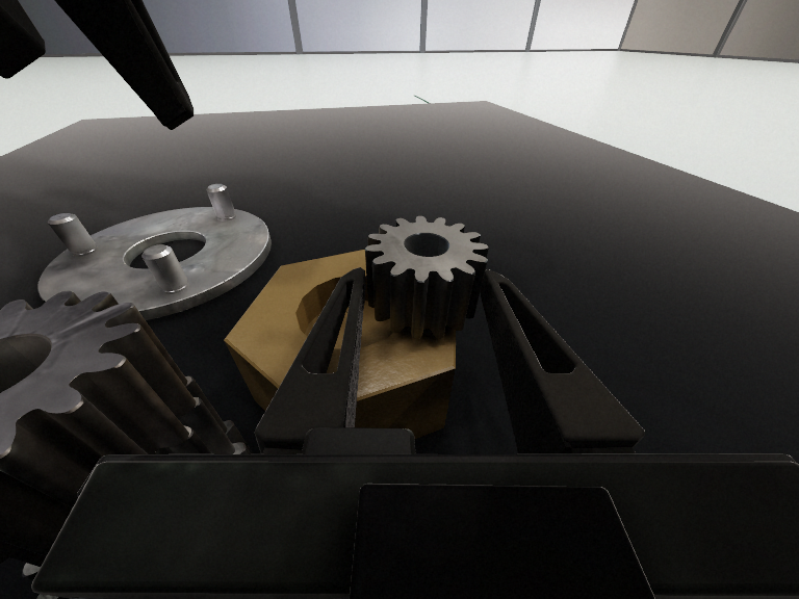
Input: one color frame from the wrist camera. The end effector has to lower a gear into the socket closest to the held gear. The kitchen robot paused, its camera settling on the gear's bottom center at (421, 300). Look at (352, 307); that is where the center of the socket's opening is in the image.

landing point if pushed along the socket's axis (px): (421, 309)
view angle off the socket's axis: 49°
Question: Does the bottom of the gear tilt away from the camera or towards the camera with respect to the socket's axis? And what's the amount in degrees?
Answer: away, 1°
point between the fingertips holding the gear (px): (423, 274)
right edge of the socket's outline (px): (407, 305)
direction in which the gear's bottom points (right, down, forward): [-0.02, 0.75, 0.66]
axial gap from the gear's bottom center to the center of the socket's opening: 0.0047 m
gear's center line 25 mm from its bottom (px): (426, 245)
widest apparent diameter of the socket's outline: 111 px
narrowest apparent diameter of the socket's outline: 73 px
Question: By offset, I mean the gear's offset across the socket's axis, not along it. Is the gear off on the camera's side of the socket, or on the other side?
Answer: the camera's side
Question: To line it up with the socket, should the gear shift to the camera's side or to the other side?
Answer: the other side
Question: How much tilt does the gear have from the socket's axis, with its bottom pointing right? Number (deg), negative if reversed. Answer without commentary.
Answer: -1
